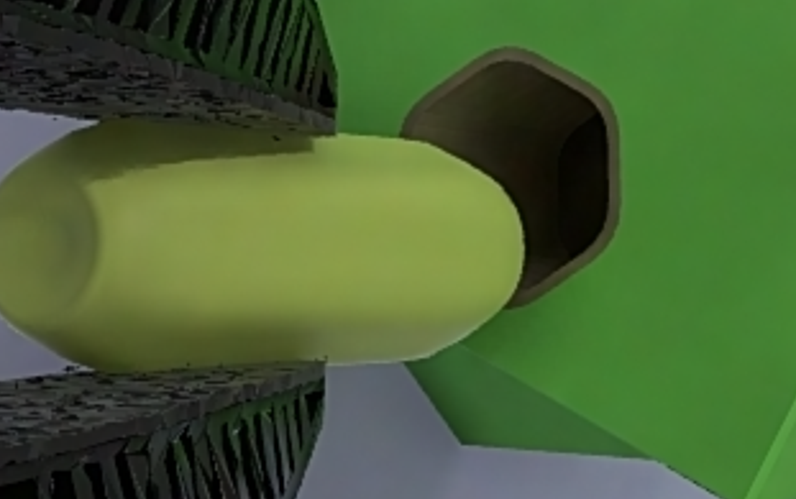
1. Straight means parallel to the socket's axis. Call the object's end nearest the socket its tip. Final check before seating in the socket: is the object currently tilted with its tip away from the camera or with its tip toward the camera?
It is tilted with its tip 8° toward the camera.
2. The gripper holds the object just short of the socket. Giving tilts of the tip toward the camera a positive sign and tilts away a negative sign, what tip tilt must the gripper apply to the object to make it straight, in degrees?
-8°
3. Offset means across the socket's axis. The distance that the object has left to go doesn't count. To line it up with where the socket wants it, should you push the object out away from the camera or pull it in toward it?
Pull in
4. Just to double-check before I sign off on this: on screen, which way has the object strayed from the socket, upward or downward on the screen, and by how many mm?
Downward, 7.5 mm
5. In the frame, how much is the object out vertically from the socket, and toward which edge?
7.5 mm, toward the bottom edge
